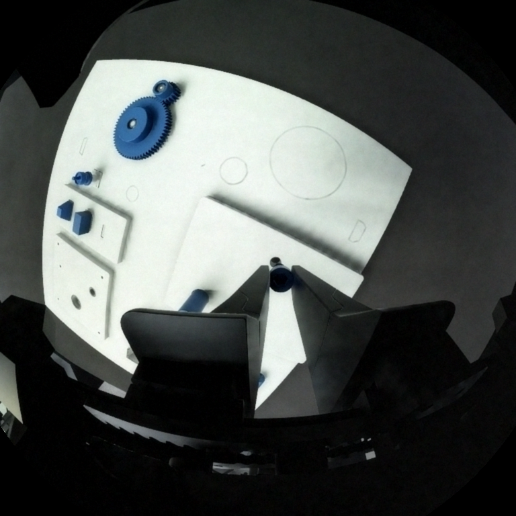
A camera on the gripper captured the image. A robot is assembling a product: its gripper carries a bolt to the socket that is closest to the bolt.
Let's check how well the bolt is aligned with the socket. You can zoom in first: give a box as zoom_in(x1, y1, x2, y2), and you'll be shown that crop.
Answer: zoom_in(220, 210, 320, 310)
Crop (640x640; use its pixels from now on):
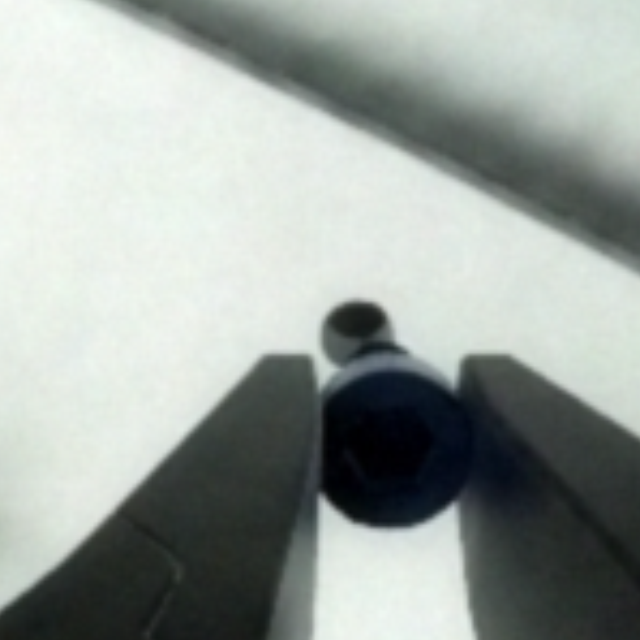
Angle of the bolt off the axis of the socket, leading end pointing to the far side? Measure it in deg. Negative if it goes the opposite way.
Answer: 8.0
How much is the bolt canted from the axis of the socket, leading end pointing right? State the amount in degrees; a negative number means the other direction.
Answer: -0.6
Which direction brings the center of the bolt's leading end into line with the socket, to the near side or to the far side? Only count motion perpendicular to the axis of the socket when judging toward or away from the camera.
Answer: Far side
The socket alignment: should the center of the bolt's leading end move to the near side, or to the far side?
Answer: Far side
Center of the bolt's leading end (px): (380, 382)
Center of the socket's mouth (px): (357, 336)
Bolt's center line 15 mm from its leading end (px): (386, 415)
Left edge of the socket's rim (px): (320, 339)
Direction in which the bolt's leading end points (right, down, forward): [0.07, -0.13, 0.99]
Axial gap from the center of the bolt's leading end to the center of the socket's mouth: 34.2 mm
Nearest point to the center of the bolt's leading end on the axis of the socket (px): (362, 438)
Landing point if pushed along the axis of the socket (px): (372, 291)
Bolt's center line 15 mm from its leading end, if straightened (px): (385, 438)
